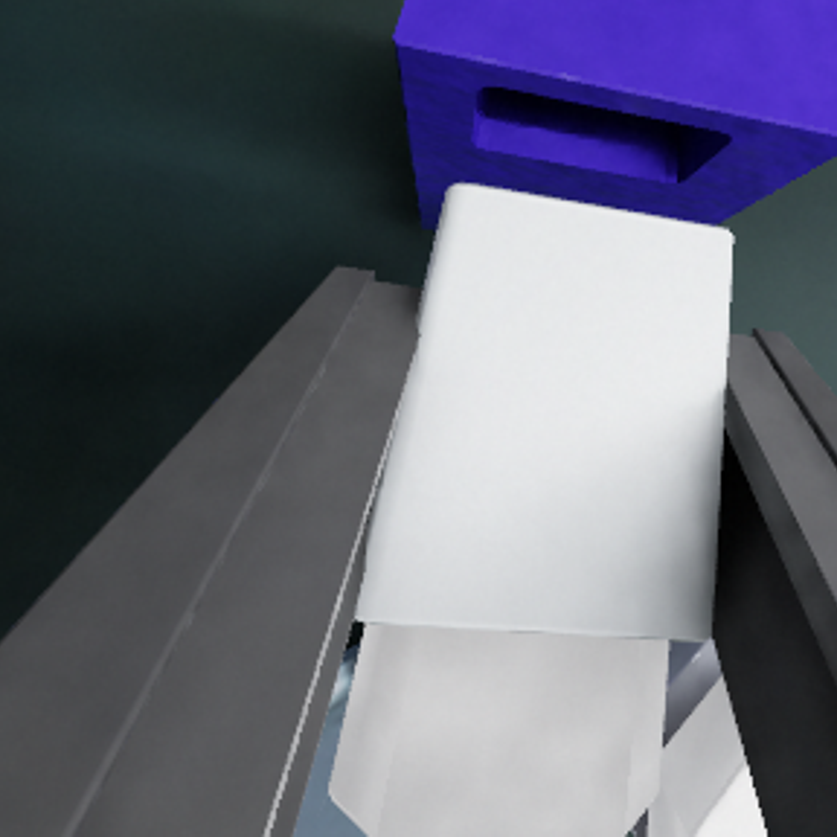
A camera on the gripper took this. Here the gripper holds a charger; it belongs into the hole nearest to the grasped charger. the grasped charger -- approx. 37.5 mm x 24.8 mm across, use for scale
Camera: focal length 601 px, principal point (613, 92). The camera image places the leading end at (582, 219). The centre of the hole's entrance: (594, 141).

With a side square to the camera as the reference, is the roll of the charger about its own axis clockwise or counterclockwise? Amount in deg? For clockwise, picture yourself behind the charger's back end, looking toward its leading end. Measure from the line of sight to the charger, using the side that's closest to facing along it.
Clockwise, 9 deg
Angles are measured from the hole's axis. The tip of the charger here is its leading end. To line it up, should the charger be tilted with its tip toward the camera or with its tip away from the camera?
Tilt it 5° with its tip away from the camera.
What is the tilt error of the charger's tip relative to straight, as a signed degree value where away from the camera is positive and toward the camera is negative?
-5°
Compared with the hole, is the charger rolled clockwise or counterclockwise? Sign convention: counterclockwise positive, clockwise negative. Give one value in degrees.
1
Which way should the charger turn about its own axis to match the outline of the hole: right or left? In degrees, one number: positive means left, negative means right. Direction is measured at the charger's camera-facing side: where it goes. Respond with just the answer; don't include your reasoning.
-1
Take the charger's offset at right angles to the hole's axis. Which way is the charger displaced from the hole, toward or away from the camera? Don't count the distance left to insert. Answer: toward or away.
toward
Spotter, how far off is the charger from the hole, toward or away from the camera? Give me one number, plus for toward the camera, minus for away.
+4.5 mm
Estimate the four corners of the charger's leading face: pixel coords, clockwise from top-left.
(447, 177), (741, 229), (678, 249), (451, 211)
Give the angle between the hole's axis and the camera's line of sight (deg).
68 deg
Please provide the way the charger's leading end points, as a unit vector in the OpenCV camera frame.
[0.13, -0.92, 0.38]
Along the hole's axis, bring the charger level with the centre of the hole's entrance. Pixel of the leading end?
(594, 130)
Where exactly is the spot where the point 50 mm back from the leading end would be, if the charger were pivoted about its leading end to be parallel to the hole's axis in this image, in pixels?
(523, 687)
